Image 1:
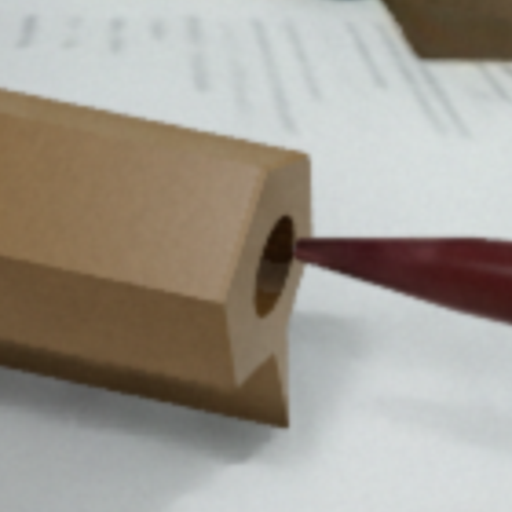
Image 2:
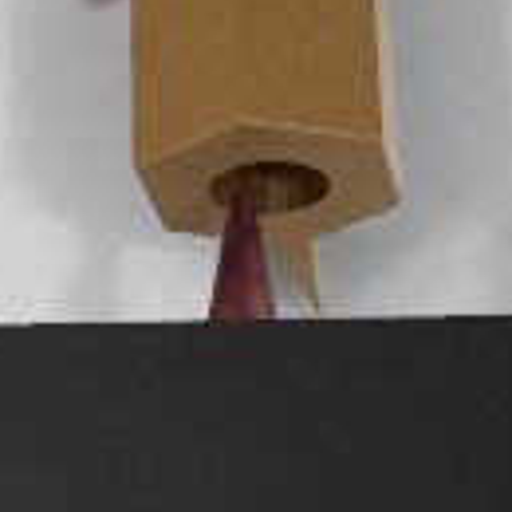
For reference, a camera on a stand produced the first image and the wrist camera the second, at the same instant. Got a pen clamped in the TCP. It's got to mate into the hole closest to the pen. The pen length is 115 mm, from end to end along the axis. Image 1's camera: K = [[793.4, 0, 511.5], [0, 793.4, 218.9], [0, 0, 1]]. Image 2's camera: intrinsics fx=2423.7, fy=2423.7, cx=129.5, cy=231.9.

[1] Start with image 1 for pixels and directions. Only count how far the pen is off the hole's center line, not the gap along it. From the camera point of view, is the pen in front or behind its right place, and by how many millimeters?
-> In front, 4.6 mm

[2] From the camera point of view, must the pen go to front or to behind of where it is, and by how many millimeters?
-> To behind, 4.6 mm

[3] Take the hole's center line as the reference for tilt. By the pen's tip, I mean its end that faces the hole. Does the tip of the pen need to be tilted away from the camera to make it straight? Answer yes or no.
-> no

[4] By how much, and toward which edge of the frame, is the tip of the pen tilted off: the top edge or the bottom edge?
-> 3° toward the bottom edge

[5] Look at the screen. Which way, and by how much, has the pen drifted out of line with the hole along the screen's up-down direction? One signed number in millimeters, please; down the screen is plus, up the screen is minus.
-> -2.0 mm

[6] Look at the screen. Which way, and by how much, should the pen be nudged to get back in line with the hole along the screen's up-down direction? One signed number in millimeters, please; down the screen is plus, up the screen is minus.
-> +2.0 mm
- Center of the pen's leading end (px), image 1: (292, 248)
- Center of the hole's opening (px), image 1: (275, 266)
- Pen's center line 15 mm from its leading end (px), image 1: (450, 272)
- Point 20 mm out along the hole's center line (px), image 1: (474, 309)
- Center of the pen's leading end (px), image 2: (241, 192)
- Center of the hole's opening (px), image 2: (269, 188)
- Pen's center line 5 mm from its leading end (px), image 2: (241, 243)
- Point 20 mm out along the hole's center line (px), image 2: (276, 406)
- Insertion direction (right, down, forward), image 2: [0.00, -0.90, 0.44]
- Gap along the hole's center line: 2.5 mm
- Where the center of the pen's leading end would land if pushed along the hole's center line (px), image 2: (240, 165)
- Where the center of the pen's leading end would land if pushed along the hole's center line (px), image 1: (266, 242)

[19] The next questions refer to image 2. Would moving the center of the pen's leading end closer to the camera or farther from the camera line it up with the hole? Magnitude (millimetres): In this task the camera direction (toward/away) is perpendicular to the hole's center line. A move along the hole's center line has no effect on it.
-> Farther, 4.4 mm

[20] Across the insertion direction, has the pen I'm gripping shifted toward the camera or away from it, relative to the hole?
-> It has shifted toward the camera.
